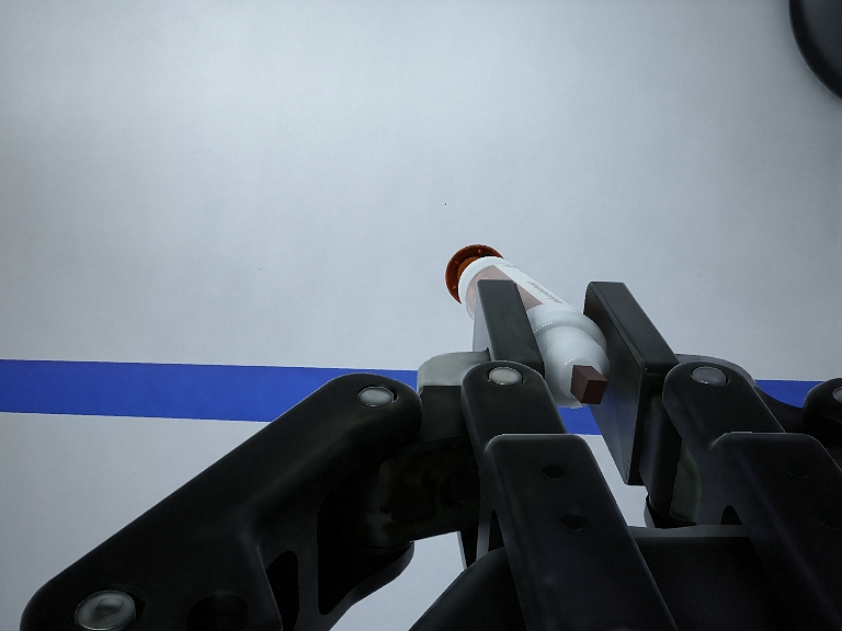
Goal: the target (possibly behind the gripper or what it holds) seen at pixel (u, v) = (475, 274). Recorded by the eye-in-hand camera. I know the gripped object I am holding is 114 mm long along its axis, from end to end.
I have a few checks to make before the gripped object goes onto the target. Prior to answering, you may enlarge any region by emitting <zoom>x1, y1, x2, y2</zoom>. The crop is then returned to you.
<zoom>420, 230, 540, 350</zoom>
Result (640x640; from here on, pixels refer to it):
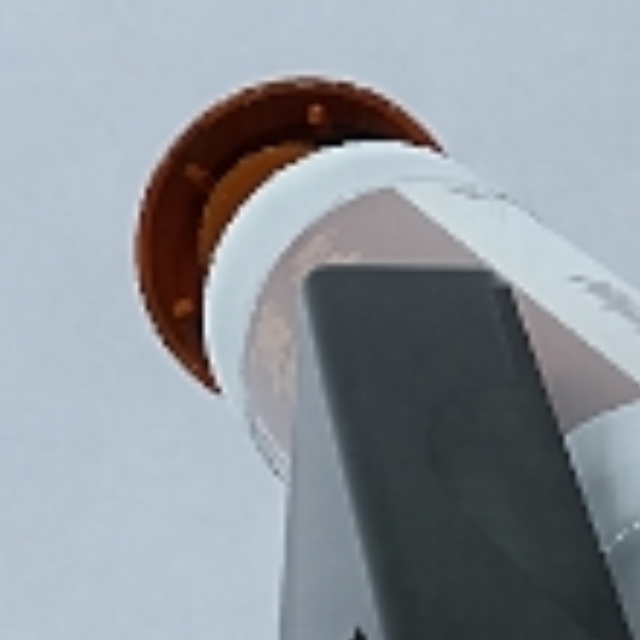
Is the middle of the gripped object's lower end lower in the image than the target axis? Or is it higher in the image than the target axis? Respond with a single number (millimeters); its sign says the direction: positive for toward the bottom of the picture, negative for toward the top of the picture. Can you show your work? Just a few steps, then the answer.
Leading end at (372, 312), target at (292, 237)
Gap along the axis ≈ 4.3 mm
Pushed straight on, it lands at (379, 319)
Its miss has a component of 82.4 px toward the bottom of the picture
Scale that way ≈ 19.21 px/mm
Offset = 82.4 / 19.21 = 4.3 mm
Answer: 4.3
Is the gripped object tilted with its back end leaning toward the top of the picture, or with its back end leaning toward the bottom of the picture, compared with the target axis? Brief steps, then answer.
Leading end at (372, 312)
50 mm back along its center line: (541, 483)
If it were straight, that would be at (262, 212)
The difference has a component of 269.5 px toward the bottom of the picture
At about 24.5 px/mm, that's 269.5 / 24.5 = 11.0 mm
Its back end leans asin(11.0 / 50) = 13° that way, so its leading end points toward the top of the picture
Answer: down
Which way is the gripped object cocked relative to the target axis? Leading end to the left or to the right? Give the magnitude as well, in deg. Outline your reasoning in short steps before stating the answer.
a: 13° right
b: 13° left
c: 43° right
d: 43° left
Leading end at (372, 312)
50 mm back along its center line: (541, 483)
If it were straight, that would be at (262, 212)
The difference has a component of 272.9 px to the right
At about 24.34 px/mm, that's 272.9 / 24.34 = 11.2 mm
Its back end leans asin(11.2 / 50) = 13° that way, so its leading end points to the left
Answer: b
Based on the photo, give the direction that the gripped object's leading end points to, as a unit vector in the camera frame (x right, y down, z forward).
[-0.06, -0.17, 0.98]
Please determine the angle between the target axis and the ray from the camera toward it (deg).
8
